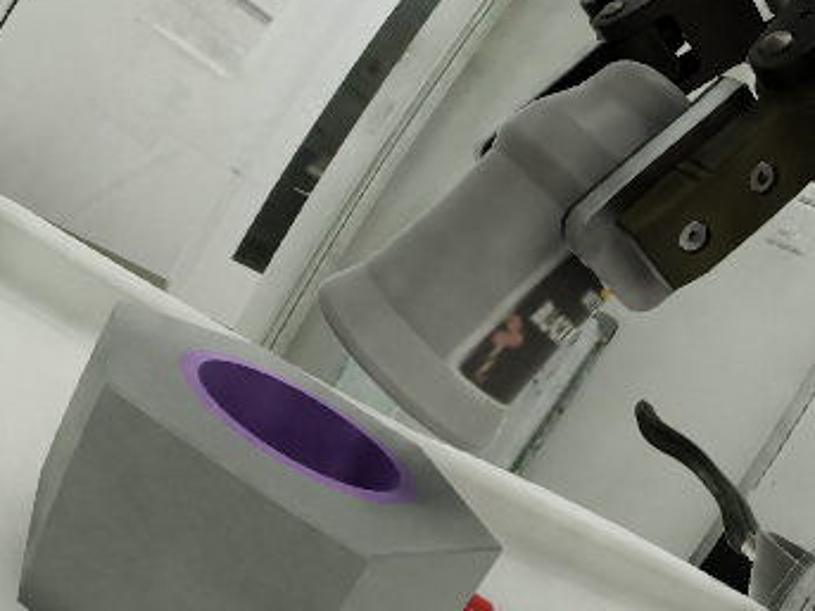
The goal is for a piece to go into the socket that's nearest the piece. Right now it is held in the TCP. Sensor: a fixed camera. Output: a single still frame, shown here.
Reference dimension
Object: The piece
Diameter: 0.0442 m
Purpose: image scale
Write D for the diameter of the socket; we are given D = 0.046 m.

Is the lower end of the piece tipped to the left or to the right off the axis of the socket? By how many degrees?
13° left

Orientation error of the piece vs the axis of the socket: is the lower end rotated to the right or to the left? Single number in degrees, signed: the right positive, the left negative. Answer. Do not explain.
-13

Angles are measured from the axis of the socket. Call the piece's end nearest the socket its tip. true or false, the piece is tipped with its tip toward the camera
false

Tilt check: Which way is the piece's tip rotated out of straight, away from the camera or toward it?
The tip is rotated 5° away from the camera.

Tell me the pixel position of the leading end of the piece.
[401, 370]

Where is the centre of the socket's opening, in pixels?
[301, 422]

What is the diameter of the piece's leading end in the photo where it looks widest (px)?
236

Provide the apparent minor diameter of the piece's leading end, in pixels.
51

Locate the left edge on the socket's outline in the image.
[204, 361]

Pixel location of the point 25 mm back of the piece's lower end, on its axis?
[496, 276]

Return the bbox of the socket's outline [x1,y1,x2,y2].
[198, 359, 400, 491]

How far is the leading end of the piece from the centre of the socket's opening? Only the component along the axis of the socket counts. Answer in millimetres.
19.8 mm

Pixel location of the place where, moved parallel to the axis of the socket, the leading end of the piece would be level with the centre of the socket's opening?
[348, 456]

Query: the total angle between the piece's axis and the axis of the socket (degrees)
14
